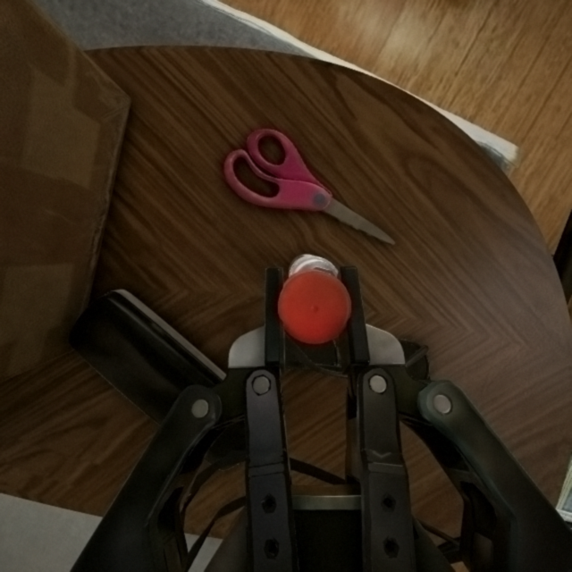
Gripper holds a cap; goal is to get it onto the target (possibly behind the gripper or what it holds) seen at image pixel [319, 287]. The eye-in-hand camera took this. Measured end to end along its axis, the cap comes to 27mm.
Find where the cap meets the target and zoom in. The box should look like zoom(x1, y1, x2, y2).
zoom(230, 230, 350, 350)
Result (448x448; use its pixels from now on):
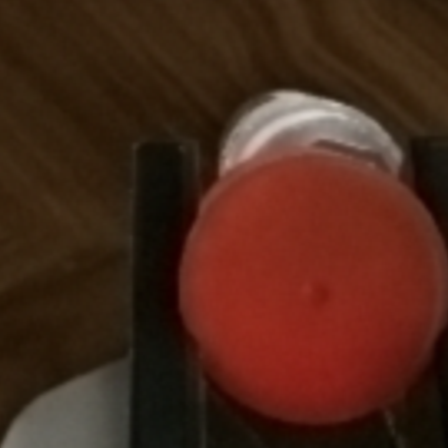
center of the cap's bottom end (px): [298, 258]
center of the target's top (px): [332, 216]
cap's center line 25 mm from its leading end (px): [315, 290]
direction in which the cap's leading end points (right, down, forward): [0.01, -0.08, 1.00]
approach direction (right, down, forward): [0.00, -0.12, 0.99]

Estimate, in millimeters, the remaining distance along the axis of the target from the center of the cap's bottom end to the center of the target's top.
Unclear when looking along the axis: probably 0 to 12 mm. A look from the side would settle it.
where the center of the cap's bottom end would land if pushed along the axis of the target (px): [296, 254]
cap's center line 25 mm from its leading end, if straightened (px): [318, 302]
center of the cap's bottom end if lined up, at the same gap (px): [335, 220]

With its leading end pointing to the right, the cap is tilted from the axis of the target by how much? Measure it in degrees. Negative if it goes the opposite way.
1

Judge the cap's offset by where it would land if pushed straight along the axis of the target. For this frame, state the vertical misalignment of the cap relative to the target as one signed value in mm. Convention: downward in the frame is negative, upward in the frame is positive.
-4.6 mm

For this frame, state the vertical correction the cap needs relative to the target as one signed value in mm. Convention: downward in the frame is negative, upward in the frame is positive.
+4.6 mm

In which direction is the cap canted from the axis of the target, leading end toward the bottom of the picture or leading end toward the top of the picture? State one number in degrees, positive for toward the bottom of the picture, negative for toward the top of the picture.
3
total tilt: 3 degrees
